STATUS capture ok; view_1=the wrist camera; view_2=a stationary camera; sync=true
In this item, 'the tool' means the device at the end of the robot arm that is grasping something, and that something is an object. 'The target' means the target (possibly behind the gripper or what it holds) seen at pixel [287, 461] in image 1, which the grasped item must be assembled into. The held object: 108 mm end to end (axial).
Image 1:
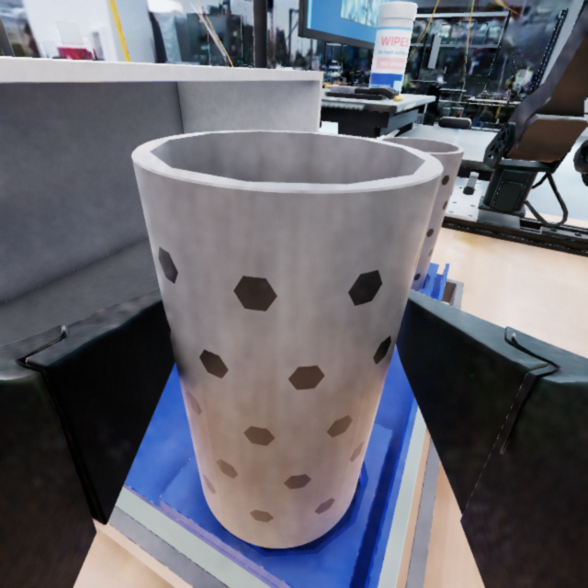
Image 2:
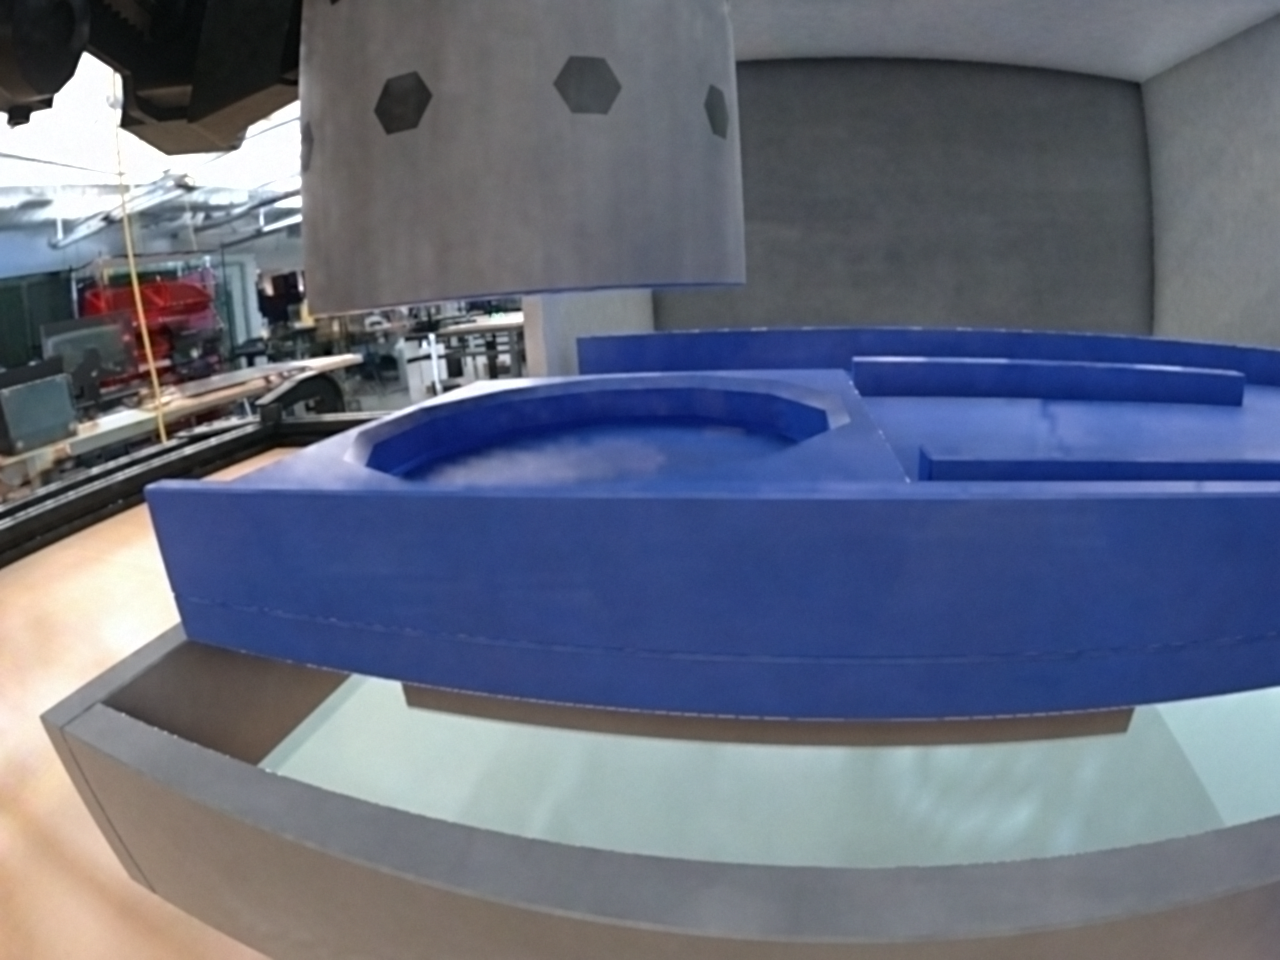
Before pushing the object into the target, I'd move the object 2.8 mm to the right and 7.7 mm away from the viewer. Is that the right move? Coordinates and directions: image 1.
Yes. It's already straight, so go ahead.
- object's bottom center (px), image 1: (280,457)
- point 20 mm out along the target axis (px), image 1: (288,433)
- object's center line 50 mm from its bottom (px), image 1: (283,361)
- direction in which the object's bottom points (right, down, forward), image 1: [-0.04, 0.84, 0.54]
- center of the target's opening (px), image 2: (595,410)
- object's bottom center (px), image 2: (526,295)
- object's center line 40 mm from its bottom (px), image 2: (515,18)
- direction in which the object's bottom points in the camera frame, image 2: [0.04, 0.96, 0.28]
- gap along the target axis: 16.3 mm
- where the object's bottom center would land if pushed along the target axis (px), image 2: (537,413)
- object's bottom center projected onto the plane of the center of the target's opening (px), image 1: (279,479)
